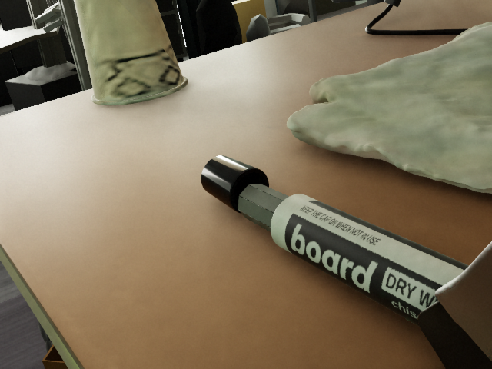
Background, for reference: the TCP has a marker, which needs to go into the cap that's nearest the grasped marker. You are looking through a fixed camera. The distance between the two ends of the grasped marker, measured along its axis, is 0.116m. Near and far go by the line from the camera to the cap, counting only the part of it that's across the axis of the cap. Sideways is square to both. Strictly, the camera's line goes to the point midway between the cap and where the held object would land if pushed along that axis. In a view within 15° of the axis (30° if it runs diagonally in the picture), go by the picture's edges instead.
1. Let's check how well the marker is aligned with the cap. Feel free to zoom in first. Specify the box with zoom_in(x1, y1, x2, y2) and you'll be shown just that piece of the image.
zoom_in(200, 150, 340, 290)
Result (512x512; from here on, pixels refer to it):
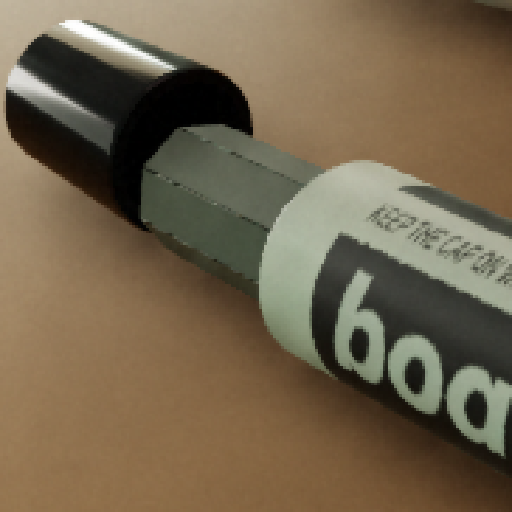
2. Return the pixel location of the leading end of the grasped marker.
(196, 187)
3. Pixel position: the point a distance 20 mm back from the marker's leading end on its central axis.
(310, 244)
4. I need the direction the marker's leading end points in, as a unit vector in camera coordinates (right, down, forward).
[-0.51, -0.23, 0.83]
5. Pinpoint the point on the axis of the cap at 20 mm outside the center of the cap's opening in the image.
(297, 211)
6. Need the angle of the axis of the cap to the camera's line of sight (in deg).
36
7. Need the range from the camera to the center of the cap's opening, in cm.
20.6 cm
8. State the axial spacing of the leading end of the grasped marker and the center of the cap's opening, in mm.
3
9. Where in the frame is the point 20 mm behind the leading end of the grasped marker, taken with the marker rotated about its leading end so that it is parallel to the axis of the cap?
(311, 249)
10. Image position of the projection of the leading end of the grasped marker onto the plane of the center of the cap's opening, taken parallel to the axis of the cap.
(178, 178)
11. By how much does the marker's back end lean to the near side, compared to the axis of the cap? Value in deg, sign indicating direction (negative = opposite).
1
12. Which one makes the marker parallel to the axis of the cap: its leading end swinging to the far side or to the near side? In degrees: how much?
1° to the near side
